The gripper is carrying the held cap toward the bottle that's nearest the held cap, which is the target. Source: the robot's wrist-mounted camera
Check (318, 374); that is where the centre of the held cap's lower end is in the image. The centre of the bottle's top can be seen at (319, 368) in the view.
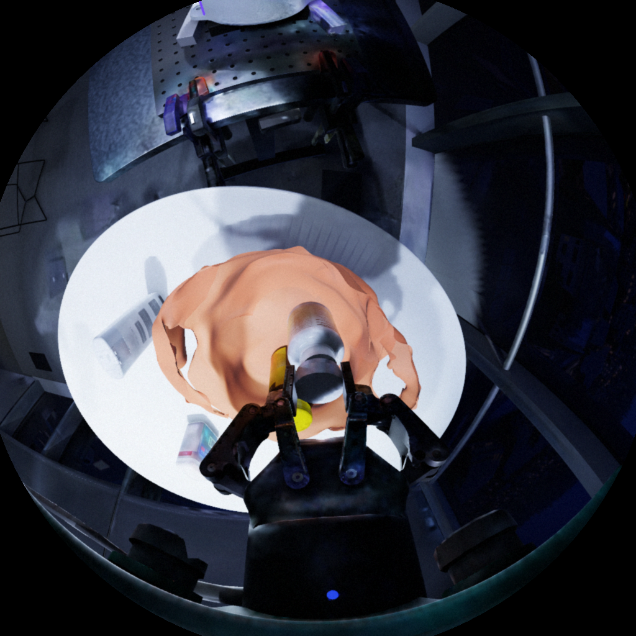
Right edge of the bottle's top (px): (337, 365)
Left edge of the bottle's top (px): (301, 372)
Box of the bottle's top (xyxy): [301, 353, 337, 382]
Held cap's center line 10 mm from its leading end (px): (318, 383)
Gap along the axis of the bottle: 14 mm
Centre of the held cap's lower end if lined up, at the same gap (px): (321, 379)
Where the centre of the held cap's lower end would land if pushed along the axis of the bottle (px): (316, 363)
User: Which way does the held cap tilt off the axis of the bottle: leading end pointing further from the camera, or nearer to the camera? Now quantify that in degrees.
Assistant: 7 degrees nearer
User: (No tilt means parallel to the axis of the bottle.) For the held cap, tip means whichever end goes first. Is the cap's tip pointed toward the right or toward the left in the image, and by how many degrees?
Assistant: Toward the right, 6°
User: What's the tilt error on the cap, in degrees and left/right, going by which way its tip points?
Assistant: 6° right
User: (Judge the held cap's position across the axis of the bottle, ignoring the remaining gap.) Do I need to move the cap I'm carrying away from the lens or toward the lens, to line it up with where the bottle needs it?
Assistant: I need to move it away from the lens.
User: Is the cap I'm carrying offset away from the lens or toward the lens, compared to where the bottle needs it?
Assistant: It's offset toward the lens.
